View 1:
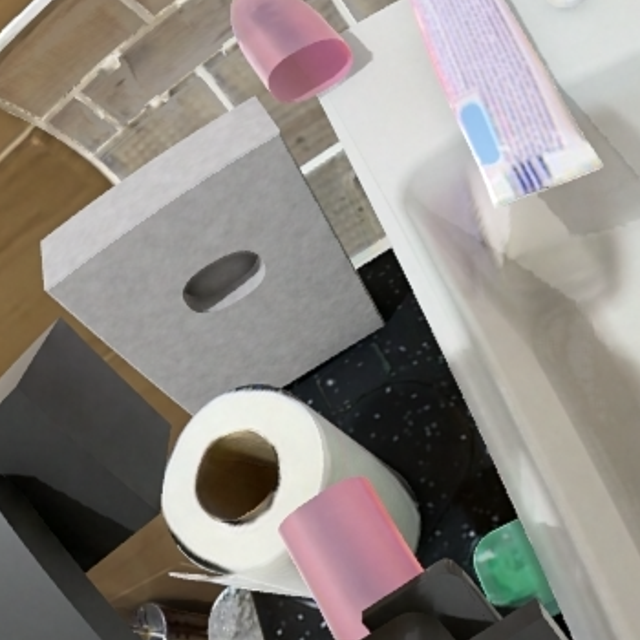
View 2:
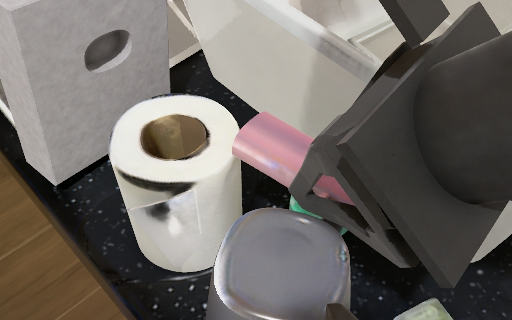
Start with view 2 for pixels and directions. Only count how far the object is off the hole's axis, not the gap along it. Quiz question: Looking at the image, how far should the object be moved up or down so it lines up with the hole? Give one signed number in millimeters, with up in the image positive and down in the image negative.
-3.9 mm
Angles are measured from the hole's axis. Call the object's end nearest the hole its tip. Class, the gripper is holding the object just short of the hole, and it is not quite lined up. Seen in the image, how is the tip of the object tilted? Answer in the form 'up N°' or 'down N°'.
down 2°
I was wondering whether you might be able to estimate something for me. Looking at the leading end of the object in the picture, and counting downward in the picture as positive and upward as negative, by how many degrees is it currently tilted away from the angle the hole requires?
+2°
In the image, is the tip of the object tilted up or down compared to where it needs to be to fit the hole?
down
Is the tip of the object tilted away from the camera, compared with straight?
No
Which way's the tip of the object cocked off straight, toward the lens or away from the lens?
Toward
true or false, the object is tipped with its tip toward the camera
true
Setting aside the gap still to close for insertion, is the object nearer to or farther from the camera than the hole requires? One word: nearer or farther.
nearer
